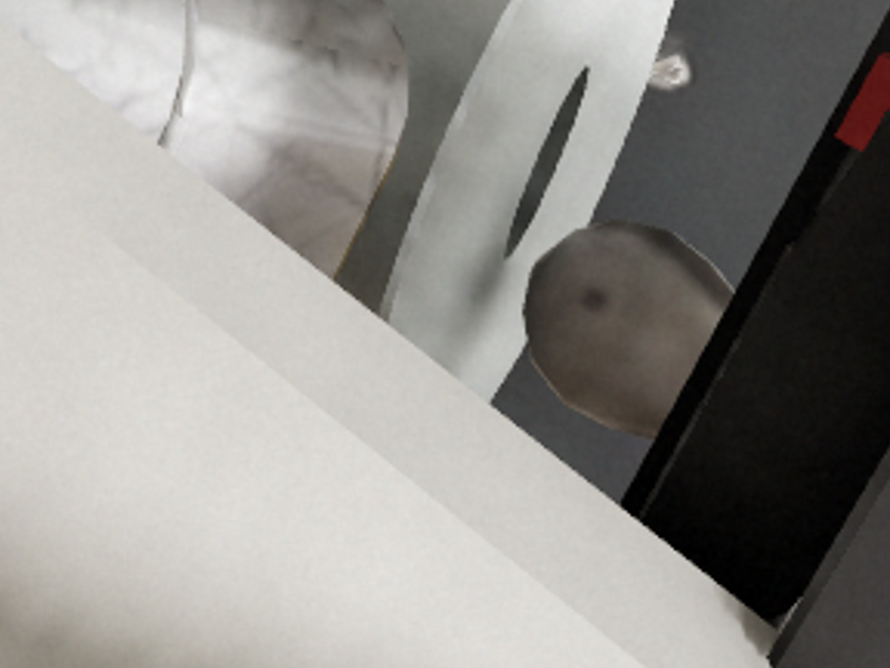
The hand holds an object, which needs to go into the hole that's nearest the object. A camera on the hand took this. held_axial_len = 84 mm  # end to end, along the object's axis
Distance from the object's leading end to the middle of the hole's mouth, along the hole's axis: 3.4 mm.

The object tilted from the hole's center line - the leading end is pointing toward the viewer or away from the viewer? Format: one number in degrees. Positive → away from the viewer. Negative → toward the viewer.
+12
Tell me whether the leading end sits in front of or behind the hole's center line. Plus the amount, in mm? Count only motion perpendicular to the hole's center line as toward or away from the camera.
1 mm in front
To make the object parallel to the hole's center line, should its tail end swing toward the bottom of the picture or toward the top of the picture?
up
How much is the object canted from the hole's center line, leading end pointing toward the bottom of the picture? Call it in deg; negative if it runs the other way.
-9
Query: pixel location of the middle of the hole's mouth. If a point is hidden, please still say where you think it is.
(547, 162)
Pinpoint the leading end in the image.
(539, 266)
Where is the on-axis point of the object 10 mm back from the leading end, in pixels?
(628, 326)
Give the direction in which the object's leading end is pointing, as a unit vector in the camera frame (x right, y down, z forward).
[-0.80, -0.50, 0.32]
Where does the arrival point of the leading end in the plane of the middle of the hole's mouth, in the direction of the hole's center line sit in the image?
(505, 250)
